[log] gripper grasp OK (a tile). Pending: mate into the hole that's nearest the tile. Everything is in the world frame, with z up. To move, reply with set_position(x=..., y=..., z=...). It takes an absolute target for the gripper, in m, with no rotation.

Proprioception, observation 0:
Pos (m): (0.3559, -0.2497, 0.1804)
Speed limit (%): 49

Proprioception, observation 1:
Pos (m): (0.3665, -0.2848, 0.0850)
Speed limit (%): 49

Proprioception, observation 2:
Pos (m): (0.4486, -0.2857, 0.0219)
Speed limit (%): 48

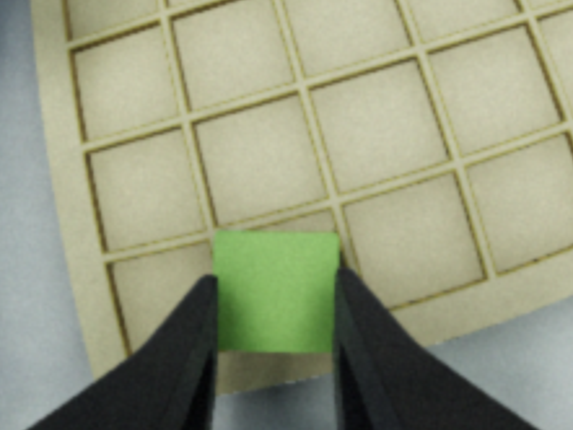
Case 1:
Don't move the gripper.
set_position(x=0.4486, y=-0.2857, z=0.0219)
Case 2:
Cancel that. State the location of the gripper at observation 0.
(0.3559, -0.2497, 0.1804)
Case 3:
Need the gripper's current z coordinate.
0.0219 m
